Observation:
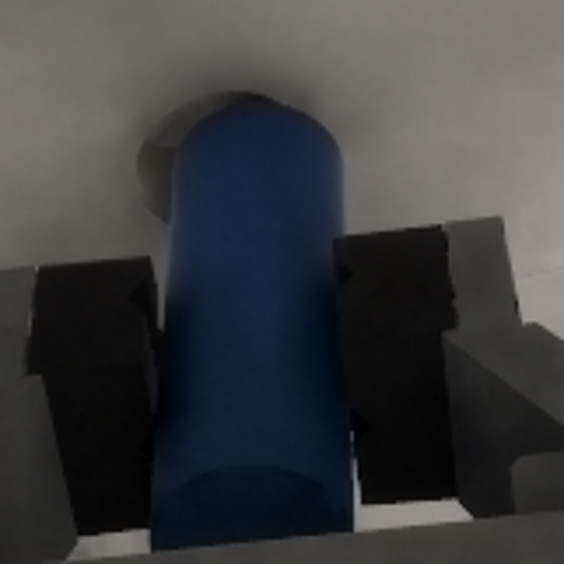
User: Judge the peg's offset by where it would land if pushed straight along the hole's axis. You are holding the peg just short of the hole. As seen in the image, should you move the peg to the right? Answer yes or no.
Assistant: No
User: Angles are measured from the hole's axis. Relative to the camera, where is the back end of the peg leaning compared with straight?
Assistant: Toward the camera
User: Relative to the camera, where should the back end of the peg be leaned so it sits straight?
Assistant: Away from the camera
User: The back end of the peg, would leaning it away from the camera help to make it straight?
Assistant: Yes
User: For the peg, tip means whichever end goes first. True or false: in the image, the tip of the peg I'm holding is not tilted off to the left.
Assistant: True
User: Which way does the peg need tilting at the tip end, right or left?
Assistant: Left
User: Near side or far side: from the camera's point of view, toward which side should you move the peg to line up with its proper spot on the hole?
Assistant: Far side
